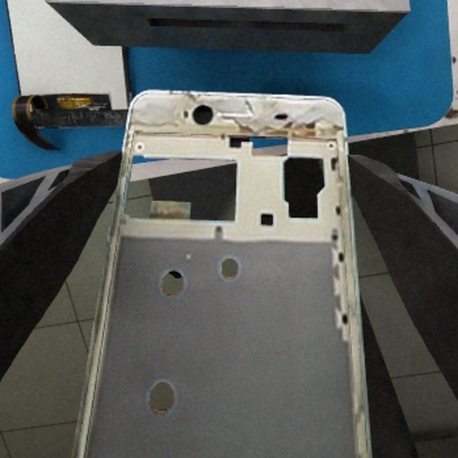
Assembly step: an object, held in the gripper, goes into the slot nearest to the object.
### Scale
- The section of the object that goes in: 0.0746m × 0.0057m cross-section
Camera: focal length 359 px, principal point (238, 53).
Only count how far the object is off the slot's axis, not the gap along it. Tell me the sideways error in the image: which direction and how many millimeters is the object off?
Left, 2.3 mm
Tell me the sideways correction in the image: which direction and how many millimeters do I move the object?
Right, 2.3 mm
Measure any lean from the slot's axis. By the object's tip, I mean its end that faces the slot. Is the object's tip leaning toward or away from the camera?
It's leaning away from the camera.
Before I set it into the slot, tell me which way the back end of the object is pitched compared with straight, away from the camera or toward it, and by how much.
Toward the camera by 4°
